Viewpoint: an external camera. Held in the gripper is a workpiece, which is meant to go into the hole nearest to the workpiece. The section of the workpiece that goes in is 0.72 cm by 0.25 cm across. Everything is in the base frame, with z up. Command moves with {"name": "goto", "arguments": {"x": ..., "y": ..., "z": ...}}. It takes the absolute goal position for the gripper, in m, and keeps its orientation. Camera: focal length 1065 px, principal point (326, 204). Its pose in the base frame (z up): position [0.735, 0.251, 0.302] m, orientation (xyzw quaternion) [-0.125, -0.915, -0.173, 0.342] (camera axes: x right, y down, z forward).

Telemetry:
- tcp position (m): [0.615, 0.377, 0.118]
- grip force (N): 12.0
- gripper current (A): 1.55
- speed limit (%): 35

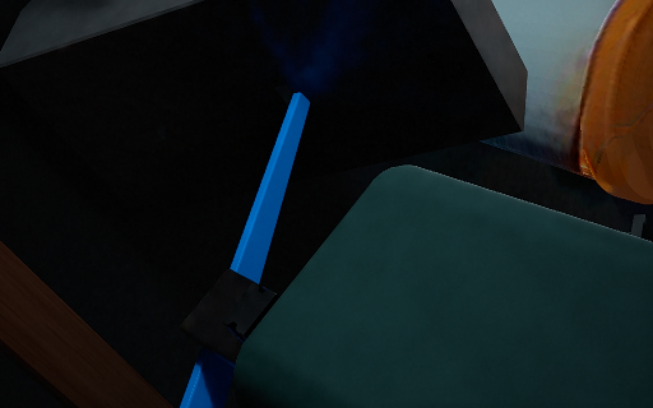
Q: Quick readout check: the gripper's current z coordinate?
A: 0.118
